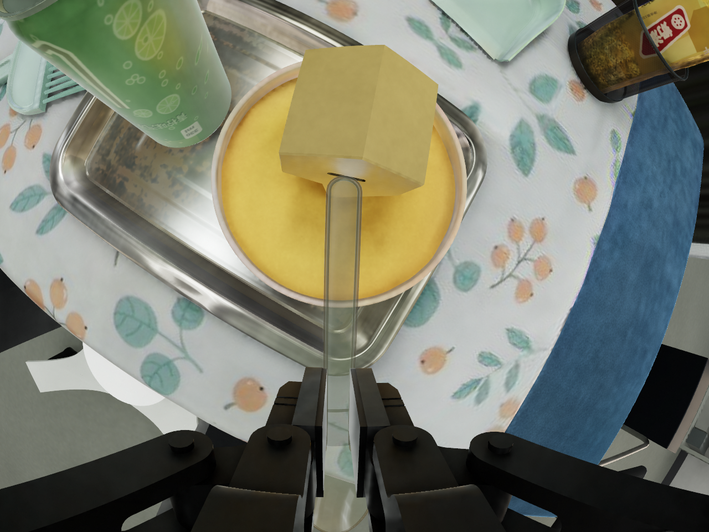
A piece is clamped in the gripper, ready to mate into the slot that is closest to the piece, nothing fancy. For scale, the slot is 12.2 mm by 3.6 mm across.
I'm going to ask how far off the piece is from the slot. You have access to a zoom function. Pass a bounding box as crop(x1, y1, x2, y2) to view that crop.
crop(210, 120, 380, 290)
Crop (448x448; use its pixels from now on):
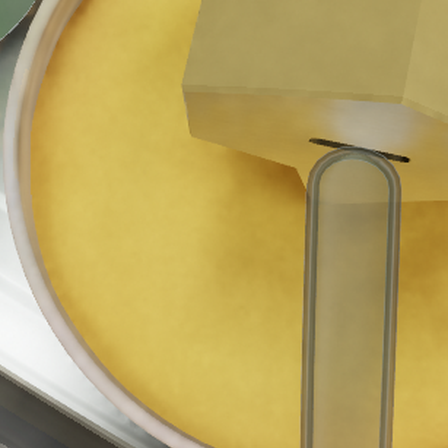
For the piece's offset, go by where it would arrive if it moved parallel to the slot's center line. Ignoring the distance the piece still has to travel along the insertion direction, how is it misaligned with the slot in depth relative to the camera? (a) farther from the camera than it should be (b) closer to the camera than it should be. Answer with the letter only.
b
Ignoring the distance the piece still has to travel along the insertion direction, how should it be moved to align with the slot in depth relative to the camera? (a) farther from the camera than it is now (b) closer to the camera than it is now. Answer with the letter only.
a
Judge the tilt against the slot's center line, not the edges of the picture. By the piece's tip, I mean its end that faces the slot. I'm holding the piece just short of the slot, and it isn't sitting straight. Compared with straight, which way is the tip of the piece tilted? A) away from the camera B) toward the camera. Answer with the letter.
A
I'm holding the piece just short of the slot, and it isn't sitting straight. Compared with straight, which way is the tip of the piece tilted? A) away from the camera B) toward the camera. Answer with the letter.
A
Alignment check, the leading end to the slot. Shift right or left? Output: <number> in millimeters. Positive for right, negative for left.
1
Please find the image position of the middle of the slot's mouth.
x=360, y=150
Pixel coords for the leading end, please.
x=355, y=147
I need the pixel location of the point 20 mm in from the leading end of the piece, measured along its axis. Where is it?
x=349, y=322
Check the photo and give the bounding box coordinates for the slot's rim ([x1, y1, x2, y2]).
[309, 138, 411, 162]
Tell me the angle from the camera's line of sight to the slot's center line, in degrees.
78°
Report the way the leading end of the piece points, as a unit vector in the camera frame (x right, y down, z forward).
[0.03, -1.00, -0.03]
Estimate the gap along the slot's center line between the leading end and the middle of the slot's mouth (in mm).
0 mm
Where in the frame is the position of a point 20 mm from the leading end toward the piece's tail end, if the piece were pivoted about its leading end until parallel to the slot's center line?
x=323, y=319
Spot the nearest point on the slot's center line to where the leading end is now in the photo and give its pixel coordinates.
x=359, y=152
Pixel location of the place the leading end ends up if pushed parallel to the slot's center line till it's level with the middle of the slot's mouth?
x=356, y=144
